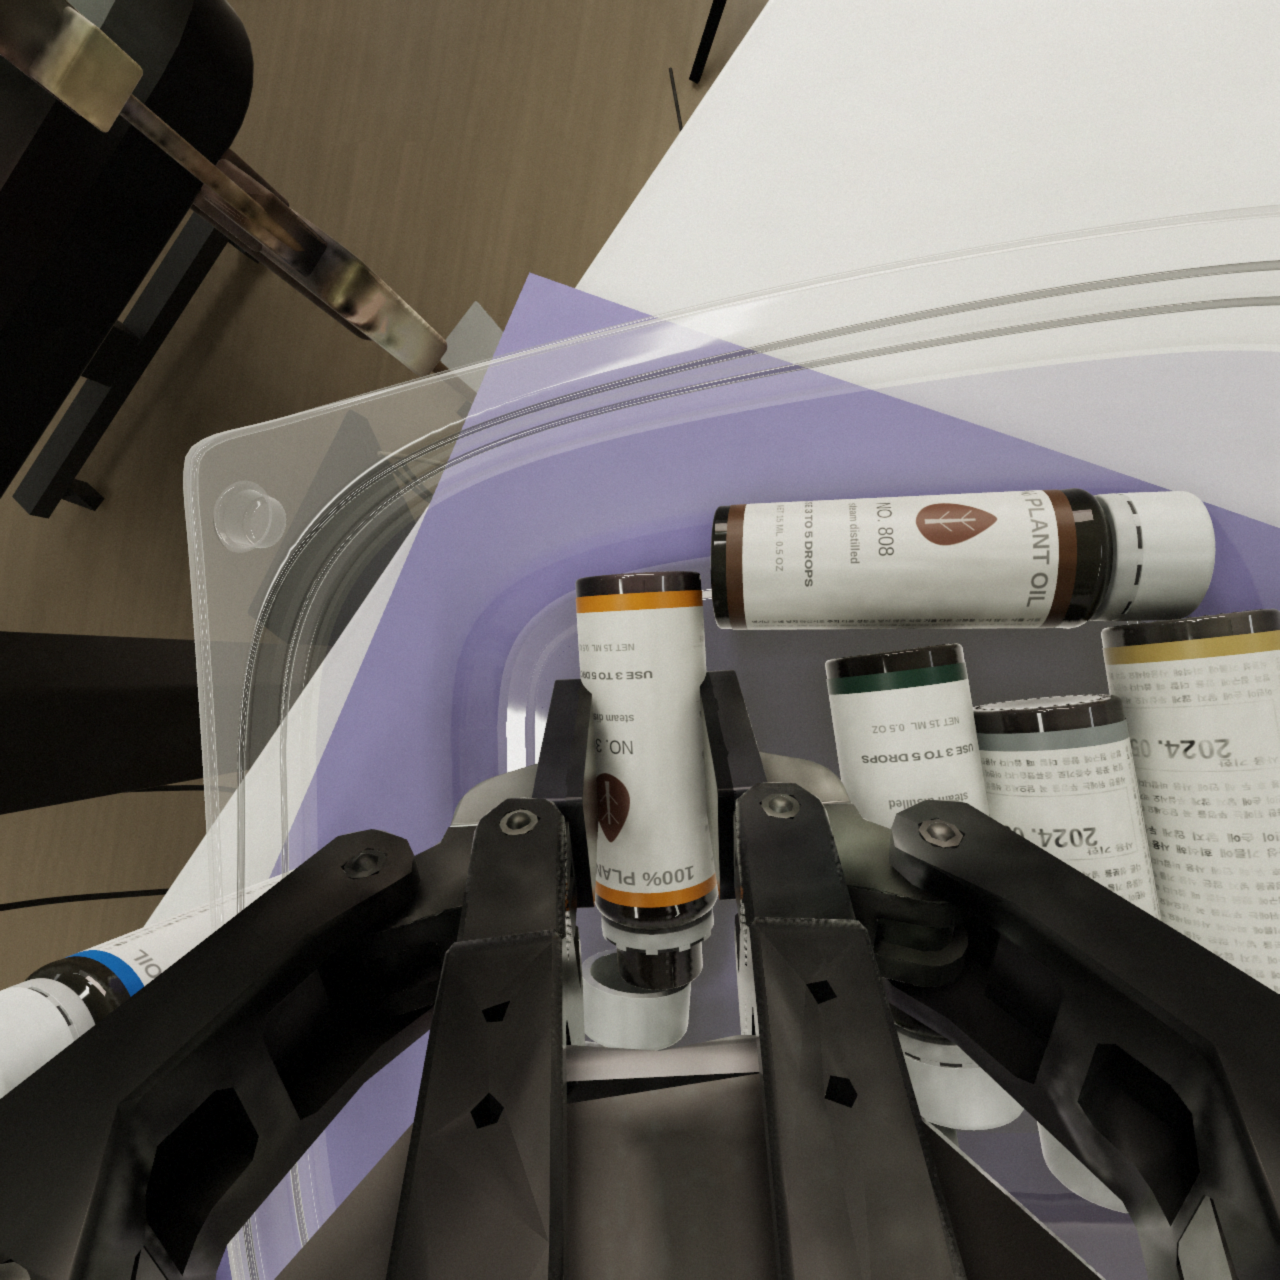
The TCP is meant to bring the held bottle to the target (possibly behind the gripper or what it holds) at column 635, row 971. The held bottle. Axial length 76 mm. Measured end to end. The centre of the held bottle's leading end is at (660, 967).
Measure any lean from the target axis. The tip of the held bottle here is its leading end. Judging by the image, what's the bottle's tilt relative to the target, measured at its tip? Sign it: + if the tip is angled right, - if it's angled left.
7°

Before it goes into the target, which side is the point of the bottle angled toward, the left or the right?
It's angled toward the right.

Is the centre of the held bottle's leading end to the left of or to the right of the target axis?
Right

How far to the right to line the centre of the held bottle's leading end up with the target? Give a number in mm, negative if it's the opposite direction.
-5

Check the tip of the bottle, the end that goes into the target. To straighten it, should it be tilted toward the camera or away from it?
Toward the camera

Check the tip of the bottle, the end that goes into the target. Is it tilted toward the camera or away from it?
Away from it
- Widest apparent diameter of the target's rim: 92 px
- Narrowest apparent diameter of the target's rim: 41 px
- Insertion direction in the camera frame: [-0.06, 1.00, -0.02]
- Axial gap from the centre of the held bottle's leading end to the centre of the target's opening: 1 mm
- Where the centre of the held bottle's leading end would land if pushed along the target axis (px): (659, 974)
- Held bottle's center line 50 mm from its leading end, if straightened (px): (676, 709)
